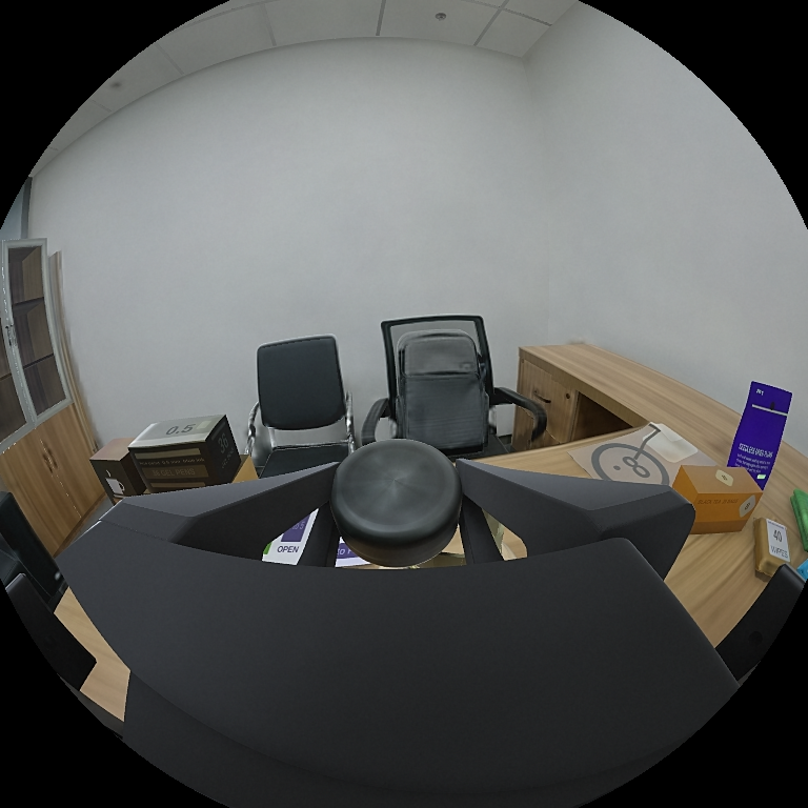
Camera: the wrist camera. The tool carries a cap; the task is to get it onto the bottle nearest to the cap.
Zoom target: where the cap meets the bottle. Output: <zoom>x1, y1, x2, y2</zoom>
<zoom>180, 330, 580, 730</zoom>
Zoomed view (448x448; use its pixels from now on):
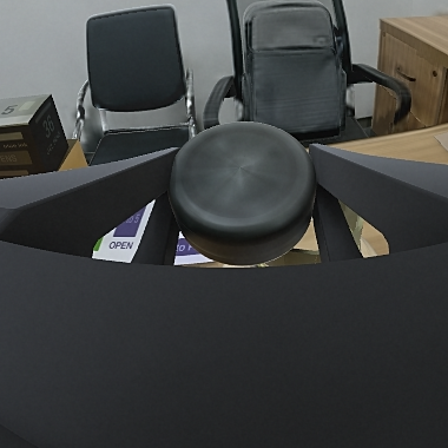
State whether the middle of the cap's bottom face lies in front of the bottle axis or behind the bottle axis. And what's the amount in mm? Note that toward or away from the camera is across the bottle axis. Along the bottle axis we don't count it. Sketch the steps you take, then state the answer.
Lower end at (243, 204), bottle at (309, 211)
Gap along the axis ≈ 6.3 mm
Pushed straight on, it lands at (245, 218)
Its miss has a component of 5.5 px toward the viewer
Scale that way ≈ 2.21 px/mm
Offset = 5.5 / 2.21 = 2.5 mm
=> In front, 2.5 mm
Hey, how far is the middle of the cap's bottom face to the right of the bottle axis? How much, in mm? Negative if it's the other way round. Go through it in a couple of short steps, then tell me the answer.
Lower end at (243, 204), bottle at (309, 211)
Gap along the axis ≈ 6.3 mm
Pushed straight on, it lands at (245, 218)
Its miss has a component of 64.3 px to the left
Scale that way ≈ 3.15 px/mm
Offset = 64.3 / 3.15 = 20.4 mm
=> -20.4
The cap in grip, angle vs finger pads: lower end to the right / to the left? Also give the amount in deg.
Right, 1°
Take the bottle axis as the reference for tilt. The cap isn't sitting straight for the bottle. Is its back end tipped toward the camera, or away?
Toward
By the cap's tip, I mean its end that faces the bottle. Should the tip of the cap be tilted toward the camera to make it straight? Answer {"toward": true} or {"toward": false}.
{"toward": true}
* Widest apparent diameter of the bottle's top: 110 px
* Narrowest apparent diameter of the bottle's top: 77 px
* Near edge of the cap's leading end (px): (240, 267)
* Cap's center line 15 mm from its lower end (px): (240, 174)
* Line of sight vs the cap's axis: 33°
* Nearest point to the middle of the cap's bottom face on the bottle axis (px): (310, 197)
